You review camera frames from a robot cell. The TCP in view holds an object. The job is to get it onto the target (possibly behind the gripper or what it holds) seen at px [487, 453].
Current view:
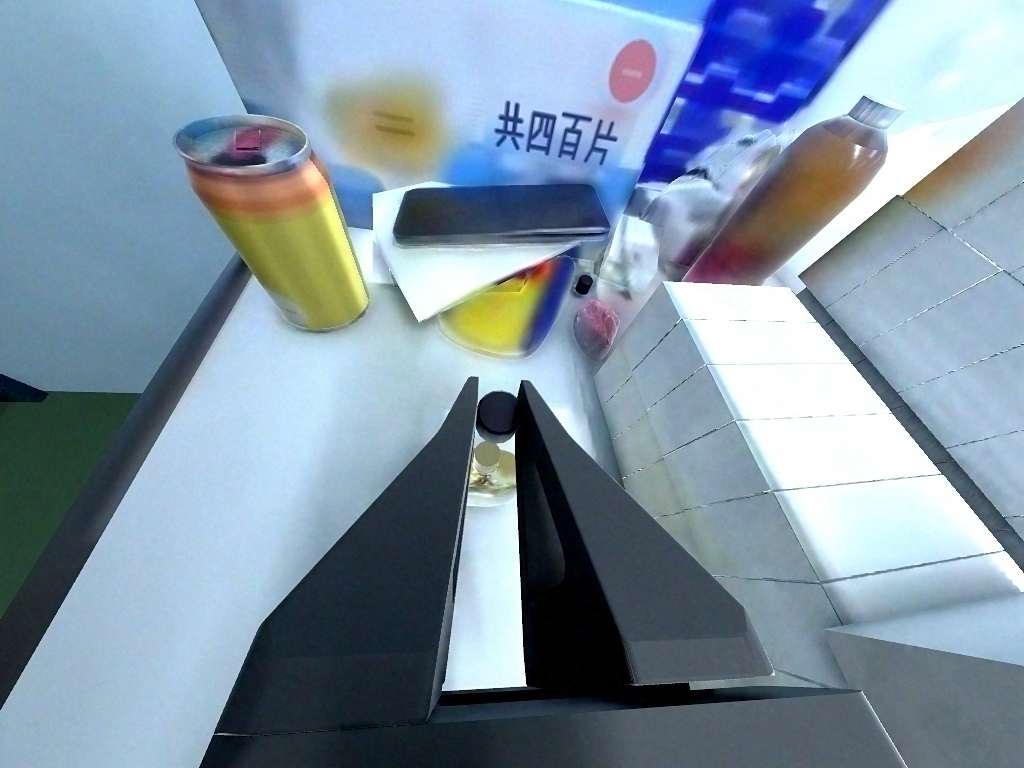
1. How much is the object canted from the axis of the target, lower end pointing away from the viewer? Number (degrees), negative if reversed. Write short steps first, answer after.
If it were straight, the object would be seen about 24° from end-on
It's seen about 16° from end-on
Its top leans 24 - 16 = 8° toward the viewer, so its lower end points away from the viewer
Answer: 8
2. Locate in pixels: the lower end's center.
(496, 422)
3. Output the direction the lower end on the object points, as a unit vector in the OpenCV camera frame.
[-0.14, 0.38, 0.91]
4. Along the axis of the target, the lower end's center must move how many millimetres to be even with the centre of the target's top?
29.3 mm
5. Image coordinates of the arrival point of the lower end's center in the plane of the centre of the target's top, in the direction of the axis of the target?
(489, 449)
